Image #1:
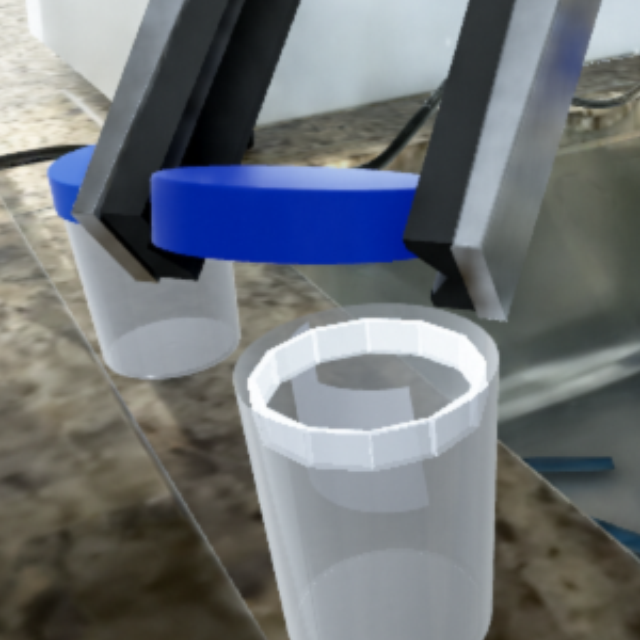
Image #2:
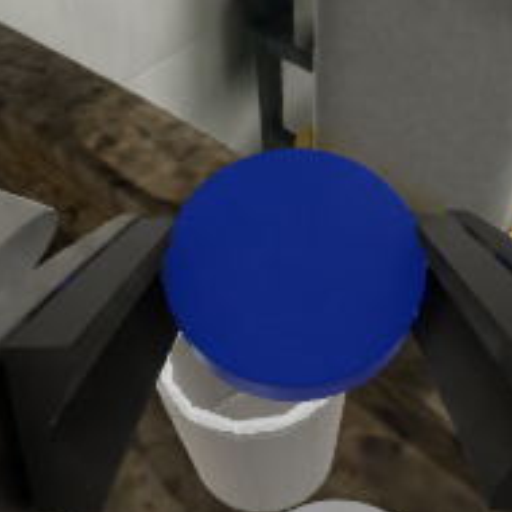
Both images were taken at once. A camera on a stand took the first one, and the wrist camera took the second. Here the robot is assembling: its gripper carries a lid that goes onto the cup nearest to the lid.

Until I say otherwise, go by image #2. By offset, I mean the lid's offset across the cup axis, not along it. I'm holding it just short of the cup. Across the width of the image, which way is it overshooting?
To the right.

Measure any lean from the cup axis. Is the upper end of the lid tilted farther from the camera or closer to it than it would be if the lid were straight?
closer

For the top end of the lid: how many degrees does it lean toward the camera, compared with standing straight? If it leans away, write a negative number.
+15°

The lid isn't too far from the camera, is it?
No, it isn't.

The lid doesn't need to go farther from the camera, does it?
Yes, it does.

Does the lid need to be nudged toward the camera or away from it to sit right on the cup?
Away from it
